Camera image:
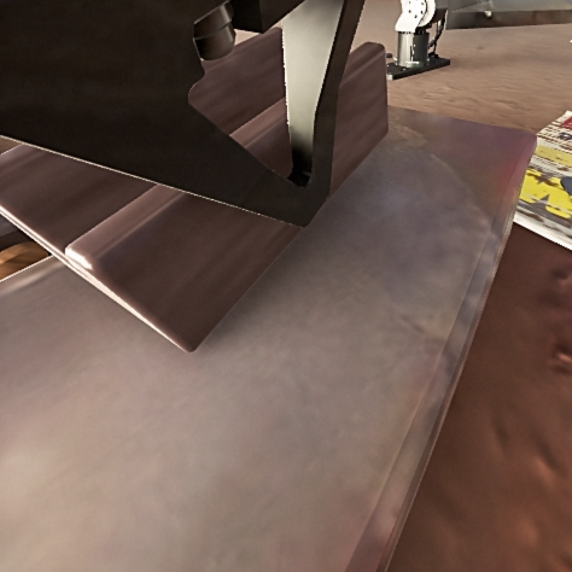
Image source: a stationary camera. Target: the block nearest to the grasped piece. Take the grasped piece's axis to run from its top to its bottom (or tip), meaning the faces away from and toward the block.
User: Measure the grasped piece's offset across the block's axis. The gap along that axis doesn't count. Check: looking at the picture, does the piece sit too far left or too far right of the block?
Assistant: Too far left
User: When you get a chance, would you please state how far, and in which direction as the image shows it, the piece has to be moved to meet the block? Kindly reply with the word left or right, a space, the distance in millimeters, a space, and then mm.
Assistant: right 28.4 mm
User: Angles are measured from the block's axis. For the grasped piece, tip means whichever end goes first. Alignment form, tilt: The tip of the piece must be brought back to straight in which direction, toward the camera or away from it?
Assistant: The tip must be brought back 10° toward the camera.
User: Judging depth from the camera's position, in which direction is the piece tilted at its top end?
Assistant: Toward the camera's position
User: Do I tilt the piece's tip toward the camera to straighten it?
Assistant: Yes.
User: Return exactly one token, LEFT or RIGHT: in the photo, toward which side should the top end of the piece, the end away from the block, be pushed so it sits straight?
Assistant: RIGHT
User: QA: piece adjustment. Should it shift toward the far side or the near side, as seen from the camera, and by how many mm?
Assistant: Far side, 7.8 mm
